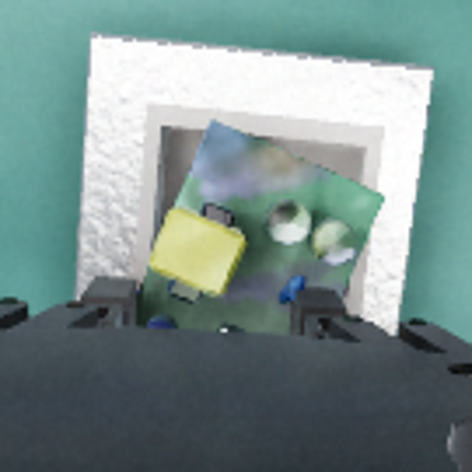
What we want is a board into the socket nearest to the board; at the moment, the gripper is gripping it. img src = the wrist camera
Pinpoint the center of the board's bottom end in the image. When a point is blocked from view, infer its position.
[248, 274]
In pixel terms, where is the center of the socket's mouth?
[249, 267]
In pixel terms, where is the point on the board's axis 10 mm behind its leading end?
[250, 278]
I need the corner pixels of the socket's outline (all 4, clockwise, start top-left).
[160, 125], [366, 146], [333, 402], [141, 380]
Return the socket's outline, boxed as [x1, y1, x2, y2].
[141, 125, 366, 402]
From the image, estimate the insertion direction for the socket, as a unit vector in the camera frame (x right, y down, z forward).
[0.07, -0.23, 0.97]
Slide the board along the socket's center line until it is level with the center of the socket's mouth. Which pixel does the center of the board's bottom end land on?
[250, 267]
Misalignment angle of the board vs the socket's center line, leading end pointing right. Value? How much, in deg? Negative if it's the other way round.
-5
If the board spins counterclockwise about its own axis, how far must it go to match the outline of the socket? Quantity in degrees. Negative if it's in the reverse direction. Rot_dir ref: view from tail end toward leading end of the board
18
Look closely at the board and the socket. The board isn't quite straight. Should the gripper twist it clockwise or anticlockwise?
anticlockwise
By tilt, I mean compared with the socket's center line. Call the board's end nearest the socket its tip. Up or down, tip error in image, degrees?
Down 6°
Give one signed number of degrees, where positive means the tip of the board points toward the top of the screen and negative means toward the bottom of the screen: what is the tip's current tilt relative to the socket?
-6
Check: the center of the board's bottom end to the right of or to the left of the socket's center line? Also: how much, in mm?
Right, 0.2 mm
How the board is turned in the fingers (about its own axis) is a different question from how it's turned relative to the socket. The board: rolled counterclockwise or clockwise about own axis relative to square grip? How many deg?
Clockwise, 20°
